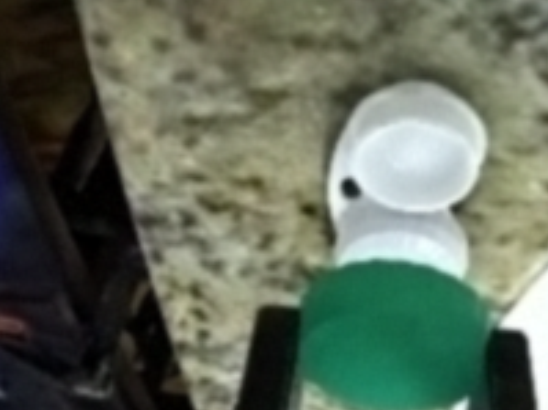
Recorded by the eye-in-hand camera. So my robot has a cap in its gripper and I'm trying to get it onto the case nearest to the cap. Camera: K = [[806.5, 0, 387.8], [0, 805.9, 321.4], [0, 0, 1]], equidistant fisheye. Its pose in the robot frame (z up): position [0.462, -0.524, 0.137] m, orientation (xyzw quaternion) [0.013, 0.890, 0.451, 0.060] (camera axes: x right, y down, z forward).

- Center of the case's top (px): (413, 167)
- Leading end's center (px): (395, 322)
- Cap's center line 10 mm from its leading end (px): (388, 374)
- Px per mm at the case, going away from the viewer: 3.5
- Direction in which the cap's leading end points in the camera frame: [0.11, -0.80, 0.59]
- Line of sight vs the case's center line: 43°
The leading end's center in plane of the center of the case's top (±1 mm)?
No
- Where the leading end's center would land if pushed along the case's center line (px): (416, 137)
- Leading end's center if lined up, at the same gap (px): (392, 351)
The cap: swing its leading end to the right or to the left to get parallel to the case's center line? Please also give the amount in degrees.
1° left
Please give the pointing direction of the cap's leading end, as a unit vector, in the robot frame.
[-0.02, 0.01, -1.00]
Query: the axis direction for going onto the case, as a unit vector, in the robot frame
[0.00, 0.00, -1.00]
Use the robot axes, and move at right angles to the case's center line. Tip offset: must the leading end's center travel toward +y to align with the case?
Yes
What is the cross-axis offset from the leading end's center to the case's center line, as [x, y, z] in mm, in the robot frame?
[1.1, 8.2, 0.0]
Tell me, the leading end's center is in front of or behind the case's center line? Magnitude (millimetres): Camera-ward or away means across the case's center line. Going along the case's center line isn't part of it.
8.3 mm in front
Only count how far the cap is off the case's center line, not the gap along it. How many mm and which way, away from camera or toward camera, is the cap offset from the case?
8.3 mm toward the camera.
